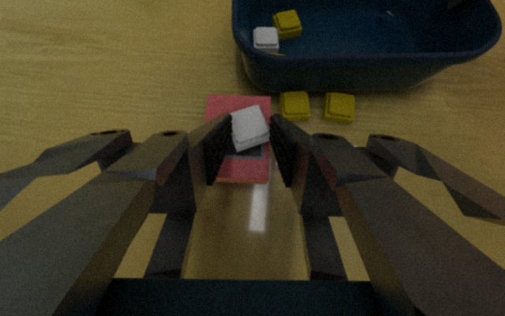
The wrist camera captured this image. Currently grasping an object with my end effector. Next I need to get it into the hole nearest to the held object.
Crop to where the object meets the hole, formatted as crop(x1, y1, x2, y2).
crop(180, 80, 280, 180)
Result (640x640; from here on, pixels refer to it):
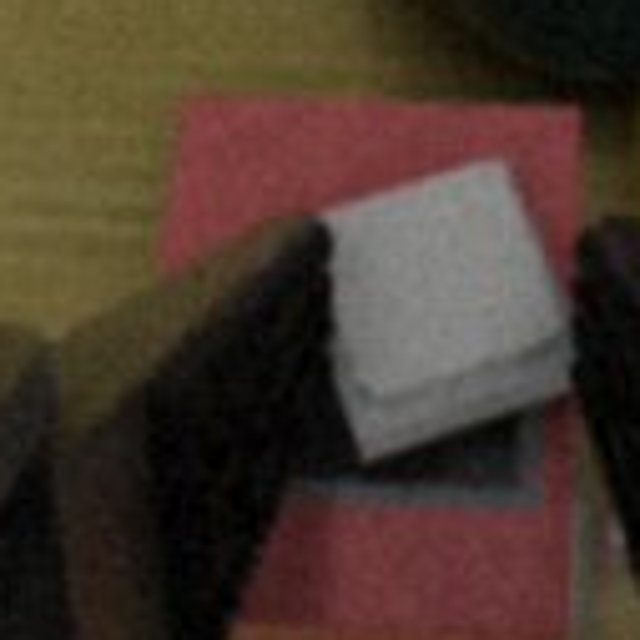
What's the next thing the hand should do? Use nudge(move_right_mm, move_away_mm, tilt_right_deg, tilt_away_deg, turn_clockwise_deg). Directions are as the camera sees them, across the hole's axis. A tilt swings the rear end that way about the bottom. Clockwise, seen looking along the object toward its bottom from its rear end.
nudge(-4.6, -4.7, -1, 0, 23)
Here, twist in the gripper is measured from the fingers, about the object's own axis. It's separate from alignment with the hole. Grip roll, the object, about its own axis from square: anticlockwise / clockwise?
Anticlockwise
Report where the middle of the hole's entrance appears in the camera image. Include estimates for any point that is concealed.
[406, 373]
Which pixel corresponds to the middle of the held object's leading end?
[434, 324]
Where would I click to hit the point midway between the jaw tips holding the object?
[453, 302]
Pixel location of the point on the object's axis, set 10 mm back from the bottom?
[432, 290]
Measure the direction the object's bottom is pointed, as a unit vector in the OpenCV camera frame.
[0.00, 0.27, 0.96]
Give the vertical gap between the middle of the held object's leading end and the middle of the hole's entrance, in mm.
4.6
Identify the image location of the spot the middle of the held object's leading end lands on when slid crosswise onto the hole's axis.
[404, 360]
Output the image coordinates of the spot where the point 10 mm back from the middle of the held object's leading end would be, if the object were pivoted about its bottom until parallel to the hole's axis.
[431, 290]
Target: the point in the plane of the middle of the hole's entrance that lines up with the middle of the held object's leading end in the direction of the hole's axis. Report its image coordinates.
[435, 338]
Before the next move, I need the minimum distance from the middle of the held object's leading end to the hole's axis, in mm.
6.6
